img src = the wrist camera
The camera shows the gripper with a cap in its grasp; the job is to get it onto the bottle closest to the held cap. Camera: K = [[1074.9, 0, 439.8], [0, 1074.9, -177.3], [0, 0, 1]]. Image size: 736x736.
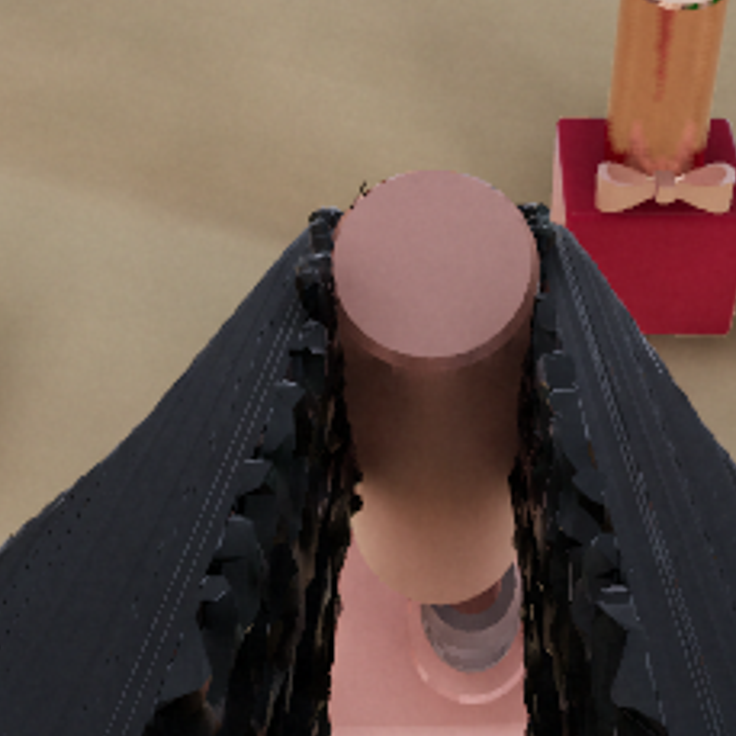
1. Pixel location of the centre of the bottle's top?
(470,578)
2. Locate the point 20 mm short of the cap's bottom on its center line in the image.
(436,406)
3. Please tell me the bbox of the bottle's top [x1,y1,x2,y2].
[423, 527, 517, 633]
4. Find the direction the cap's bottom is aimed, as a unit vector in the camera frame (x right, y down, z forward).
[0.01, 0.78, 0.62]
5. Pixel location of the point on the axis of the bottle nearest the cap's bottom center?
(470,480)
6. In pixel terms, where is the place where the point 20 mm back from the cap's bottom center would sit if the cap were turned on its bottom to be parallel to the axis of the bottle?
(435,380)
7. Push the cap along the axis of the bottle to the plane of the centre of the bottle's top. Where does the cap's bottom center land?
(442,596)
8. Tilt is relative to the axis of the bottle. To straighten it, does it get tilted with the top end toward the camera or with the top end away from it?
Top away
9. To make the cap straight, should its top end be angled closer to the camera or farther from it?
It should be angled farther from the camera.
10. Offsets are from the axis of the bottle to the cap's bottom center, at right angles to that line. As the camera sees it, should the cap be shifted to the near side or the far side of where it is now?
the far side
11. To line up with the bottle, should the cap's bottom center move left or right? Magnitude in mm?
3.0 mm right
